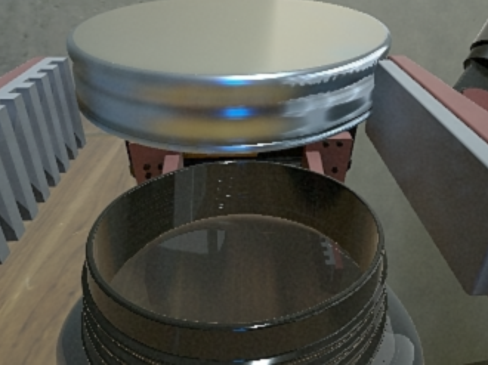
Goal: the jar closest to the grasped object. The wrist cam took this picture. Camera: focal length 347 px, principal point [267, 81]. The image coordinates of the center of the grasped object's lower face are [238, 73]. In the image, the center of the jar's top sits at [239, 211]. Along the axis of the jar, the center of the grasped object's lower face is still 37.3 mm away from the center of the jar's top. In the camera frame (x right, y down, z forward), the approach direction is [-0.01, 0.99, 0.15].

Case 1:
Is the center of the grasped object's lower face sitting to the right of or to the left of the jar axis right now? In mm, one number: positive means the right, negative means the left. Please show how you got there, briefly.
Bottom at [238, 73], jar at [239, 211]
Gap along the axis ≈ 37.3 mm
Pushed straight on, it lands at [238, 193]
Its miss has a component of 1.7 px to the left
Scale that way ≈ 3.43 px/mm
Offset = 1.7 / 3.43 = 0.5 mm
Answer: -0.5

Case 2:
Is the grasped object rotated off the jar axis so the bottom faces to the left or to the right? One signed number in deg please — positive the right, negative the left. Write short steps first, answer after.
Bottom at [238, 73]
10 mm back along its center line: [237, 40]
If it were straight, that would be at [238, 38]
The difference has a component of 0.8 px to the left
At about 3.53 px/mm, that's 0.8 / 3.53 = 0.2 mm
Its rear end leans asin(0.2 / 10) = 1° that way, so its bottom points to the right
Answer: 1

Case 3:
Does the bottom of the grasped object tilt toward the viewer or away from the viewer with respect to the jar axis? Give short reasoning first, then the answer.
If it were straight, the grasped object would be seen about 83° from end-on
It's seen about 68° from end-on
Its rear end leans 83 - 68 = 15° toward the viewer, so its bottom points away from the viewer
Answer: away

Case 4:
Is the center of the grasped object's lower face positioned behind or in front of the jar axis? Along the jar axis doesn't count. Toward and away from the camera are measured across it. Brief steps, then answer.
Bottom at [238, 73], jar at [239, 211]
Gap along the axis ≈ 37.3 mm
Pushed straight on, it lands at [238, 193]
Its miss has a component of 18.7 px away from the viewer
Scale that way ≈ 1.69 px/mm
Offset = 18.7 / 1.69 = 11.1 mm
Answer: behind
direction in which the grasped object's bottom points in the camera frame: [-0.01, 0.92, 0.40]
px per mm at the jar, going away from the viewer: 1.9
